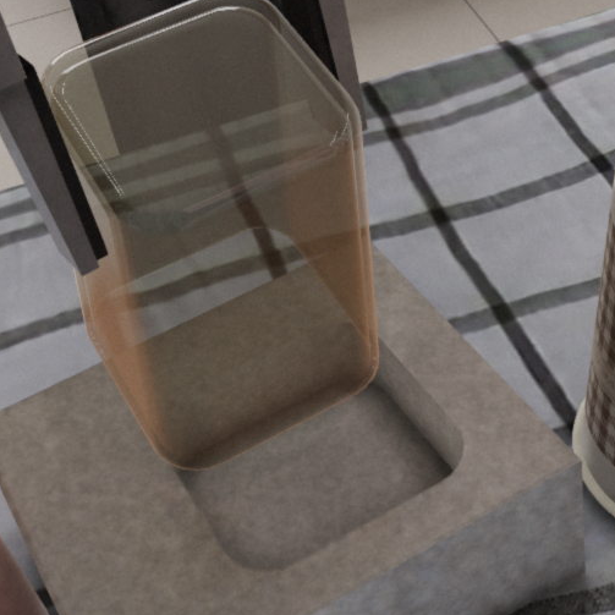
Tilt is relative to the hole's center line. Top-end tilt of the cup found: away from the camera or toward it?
The top end is tilted 13.0° toward the camera.

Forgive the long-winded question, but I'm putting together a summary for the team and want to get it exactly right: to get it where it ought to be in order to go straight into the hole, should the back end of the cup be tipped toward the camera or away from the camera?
Away

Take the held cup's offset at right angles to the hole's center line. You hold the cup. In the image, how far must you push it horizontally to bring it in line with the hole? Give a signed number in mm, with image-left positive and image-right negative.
-12.1 mm

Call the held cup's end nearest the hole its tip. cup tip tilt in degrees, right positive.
-4.7

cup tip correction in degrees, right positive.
4.7

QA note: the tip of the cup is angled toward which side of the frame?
Left

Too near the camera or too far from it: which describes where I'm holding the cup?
Too far from it.

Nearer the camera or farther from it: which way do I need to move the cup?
Nearer the camera.
